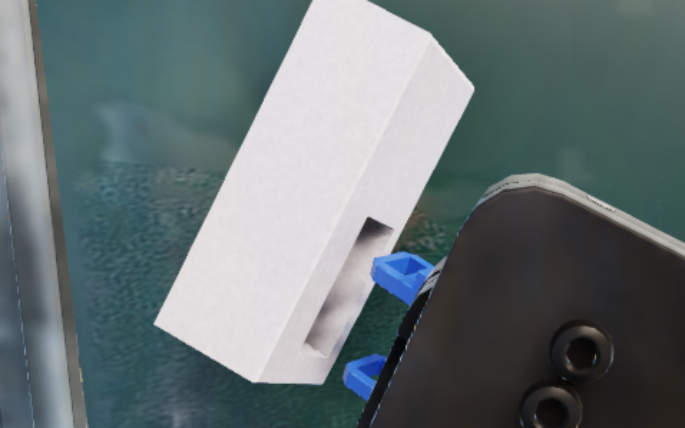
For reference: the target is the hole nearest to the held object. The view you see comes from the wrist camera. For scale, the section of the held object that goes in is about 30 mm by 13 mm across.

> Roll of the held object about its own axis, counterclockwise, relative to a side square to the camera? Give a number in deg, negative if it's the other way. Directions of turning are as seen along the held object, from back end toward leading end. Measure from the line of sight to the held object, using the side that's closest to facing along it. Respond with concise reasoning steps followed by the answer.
Across its leading end, its midline runs from x=356, y=372 to x=388, y=253
Square to the camera, that would run from x=333, y=372 to x=411, y=258
So it's rolled about 33° counterclockwise
Final answer: 33

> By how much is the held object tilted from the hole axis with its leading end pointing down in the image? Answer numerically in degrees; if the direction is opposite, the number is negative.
-4

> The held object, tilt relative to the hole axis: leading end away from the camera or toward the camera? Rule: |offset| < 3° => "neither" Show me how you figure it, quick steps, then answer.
Leading end at x=372, y=315
10 mm back along its center line: x=406, y=338
If it were straight, that would be at x=410, y=337
The difference has a component of 2.8 px toward the camera
At about 1.52 px/mm, that's 2.8 / 1.52 = 1.8 mm
Its back end leans asin(1.8 / 10) = 10° that way, so its leading end points away from the camera
Final answer: away

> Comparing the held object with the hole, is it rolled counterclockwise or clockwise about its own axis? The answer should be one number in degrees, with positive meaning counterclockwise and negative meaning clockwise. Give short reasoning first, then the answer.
Across its leading end, its midline runs from x=356, y=372 to x=388, y=253
Matched to the hole, that would run from x=338, y=374 to x=406, y=255
So it's rolled about 24° counterclockwise
Final answer: 24

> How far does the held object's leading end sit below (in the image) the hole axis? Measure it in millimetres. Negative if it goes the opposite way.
2.1

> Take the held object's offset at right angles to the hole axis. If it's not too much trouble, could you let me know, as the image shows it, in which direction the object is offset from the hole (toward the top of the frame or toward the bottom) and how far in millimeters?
Toward the bottom of the frame, 2.1 mm

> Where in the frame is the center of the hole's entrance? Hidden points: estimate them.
x=347, y=290

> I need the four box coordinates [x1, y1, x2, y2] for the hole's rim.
[297, 215, 394, 357]

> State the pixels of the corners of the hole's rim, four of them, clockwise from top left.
x=367, y=215, x=394, y=229, x=328, y=357, x=297, y=354

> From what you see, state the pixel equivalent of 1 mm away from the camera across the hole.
1.9

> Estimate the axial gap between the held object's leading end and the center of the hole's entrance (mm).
7.2 mm

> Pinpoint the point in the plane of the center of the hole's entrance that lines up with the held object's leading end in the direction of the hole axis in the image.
x=344, y=299

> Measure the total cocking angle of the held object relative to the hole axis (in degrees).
11°
